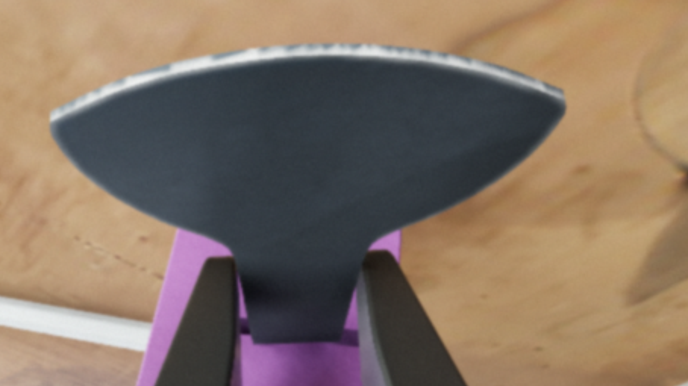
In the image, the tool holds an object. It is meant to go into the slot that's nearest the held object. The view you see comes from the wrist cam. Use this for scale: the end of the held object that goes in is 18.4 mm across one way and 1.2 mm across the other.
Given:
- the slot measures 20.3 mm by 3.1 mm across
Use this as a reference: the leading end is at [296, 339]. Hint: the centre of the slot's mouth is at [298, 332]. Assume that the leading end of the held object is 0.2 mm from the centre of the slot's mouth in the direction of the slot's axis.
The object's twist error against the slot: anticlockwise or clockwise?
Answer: The twist error is anticlockwise.

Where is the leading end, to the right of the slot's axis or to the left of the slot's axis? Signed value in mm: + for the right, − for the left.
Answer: -0.4

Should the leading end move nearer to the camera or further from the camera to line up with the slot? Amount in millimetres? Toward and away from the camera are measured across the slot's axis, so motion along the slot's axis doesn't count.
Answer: Further, 1.5 mm

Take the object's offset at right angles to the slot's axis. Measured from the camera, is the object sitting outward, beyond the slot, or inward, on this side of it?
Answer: Inward

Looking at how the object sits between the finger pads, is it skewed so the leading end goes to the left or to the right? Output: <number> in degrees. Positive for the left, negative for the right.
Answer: 0

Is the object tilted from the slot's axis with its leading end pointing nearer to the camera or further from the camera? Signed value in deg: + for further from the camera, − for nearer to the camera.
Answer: +12

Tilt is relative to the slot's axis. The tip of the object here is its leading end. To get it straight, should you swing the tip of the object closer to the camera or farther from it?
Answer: closer

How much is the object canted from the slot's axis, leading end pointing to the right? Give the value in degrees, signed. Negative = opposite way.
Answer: -1
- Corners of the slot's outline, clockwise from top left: [237, 317], [363, 330], [362, 347], [234, 333]
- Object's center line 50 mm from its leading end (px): [301, 184]
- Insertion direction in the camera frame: [0.06, 0.64, 0.77]
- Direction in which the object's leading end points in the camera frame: [0.05, 0.46, 0.89]
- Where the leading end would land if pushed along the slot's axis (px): [296, 340]
